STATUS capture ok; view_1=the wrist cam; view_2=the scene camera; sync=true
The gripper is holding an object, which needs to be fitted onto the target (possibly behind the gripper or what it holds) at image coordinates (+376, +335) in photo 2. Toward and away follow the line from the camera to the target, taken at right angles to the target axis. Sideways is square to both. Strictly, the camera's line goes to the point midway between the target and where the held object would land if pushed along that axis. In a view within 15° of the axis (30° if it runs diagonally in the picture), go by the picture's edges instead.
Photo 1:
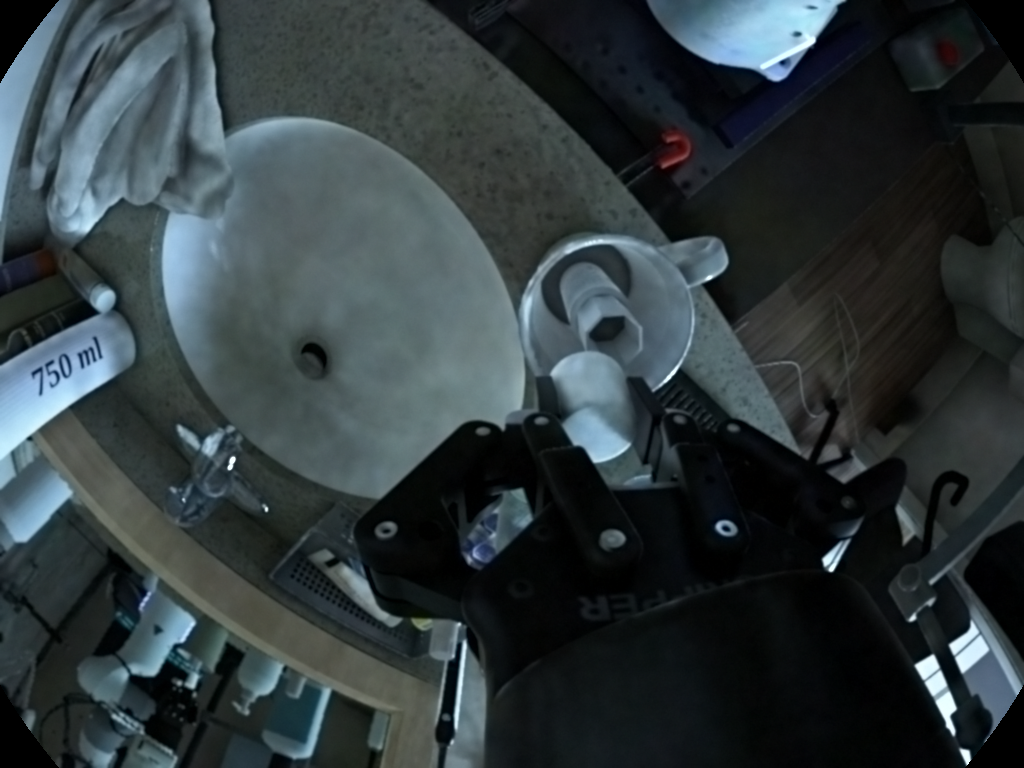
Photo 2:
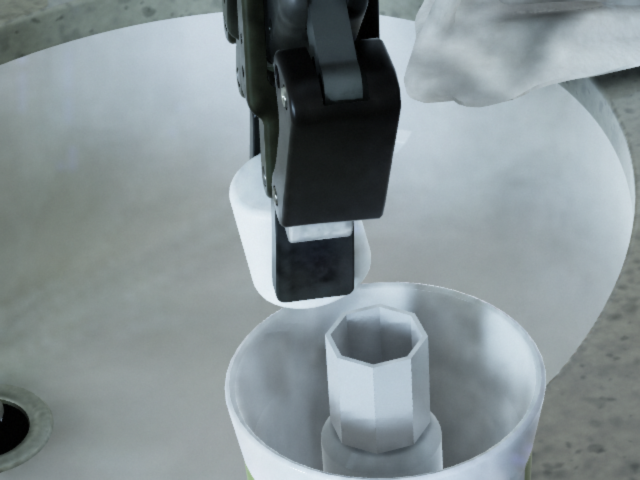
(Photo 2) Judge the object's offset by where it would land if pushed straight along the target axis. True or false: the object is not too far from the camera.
False

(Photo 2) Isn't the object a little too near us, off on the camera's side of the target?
No

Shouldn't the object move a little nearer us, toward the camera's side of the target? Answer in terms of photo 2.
Yes

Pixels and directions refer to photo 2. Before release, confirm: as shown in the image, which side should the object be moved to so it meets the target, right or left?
Right

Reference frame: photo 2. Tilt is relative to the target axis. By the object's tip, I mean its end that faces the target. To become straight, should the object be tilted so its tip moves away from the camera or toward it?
It should be tilted so its tip moves toward the camera.

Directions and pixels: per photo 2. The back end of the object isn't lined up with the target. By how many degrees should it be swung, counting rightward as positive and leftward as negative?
+9.2°

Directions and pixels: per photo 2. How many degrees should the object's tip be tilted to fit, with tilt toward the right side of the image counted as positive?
-9.2°

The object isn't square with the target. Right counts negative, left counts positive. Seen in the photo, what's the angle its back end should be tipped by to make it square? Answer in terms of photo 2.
-9.2°
